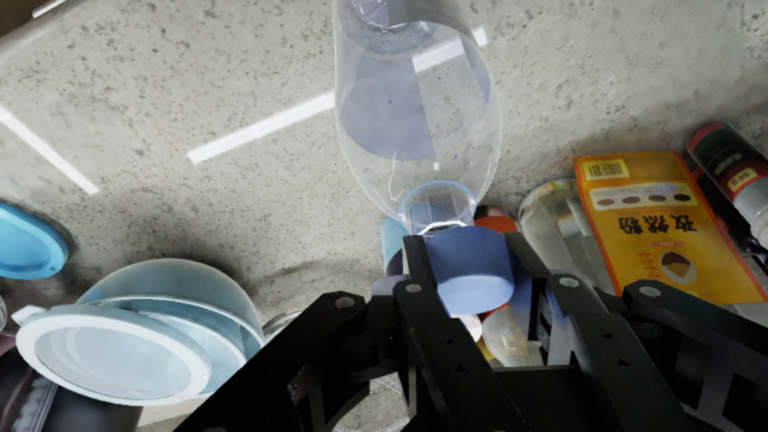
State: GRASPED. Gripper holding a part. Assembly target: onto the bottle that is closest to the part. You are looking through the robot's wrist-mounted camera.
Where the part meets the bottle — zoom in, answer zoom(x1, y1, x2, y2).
zoom(380, 150, 550, 320)
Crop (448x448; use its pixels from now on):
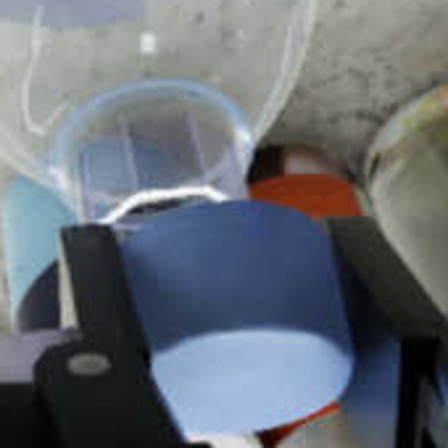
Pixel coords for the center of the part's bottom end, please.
x=218, y=263
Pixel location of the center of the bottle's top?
x=169, y=246
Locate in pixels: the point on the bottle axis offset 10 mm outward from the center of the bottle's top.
x=182, y=302
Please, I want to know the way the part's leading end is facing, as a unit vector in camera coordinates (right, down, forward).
[-0.03, -0.79, 0.61]
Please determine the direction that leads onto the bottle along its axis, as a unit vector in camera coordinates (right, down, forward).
[-0.07, -0.71, 0.70]
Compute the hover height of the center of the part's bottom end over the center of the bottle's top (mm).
4.7 mm
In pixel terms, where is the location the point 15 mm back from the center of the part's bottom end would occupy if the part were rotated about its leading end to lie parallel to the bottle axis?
x=241, y=353
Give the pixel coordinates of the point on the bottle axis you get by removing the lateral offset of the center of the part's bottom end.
x=175, y=272
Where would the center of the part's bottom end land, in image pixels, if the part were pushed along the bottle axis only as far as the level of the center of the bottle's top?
x=212, y=237
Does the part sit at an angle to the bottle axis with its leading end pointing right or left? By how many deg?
Right, 4°
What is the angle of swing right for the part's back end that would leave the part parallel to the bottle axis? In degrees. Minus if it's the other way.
4
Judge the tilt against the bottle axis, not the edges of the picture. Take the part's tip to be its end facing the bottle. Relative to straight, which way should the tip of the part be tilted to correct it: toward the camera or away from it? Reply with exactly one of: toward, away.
away
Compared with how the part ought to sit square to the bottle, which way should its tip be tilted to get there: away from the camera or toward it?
Away from the camera
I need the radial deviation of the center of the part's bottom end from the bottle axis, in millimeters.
5.9 mm
